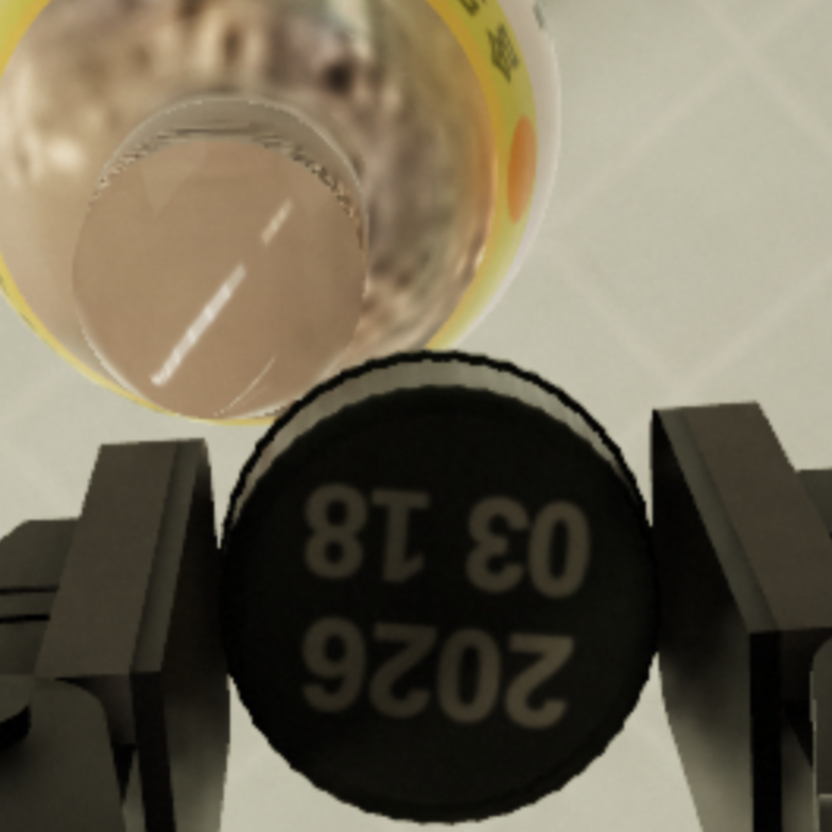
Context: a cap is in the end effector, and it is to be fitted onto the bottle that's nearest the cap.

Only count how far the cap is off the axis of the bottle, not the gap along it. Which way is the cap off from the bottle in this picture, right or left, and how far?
Right, 18.0 mm
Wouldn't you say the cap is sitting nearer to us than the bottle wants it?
No
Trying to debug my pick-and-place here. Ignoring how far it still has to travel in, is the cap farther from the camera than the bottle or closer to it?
Farther
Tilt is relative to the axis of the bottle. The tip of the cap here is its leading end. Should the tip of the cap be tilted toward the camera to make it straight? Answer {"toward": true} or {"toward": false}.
{"toward": true}
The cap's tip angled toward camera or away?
away
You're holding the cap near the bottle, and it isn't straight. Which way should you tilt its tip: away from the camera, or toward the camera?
toward
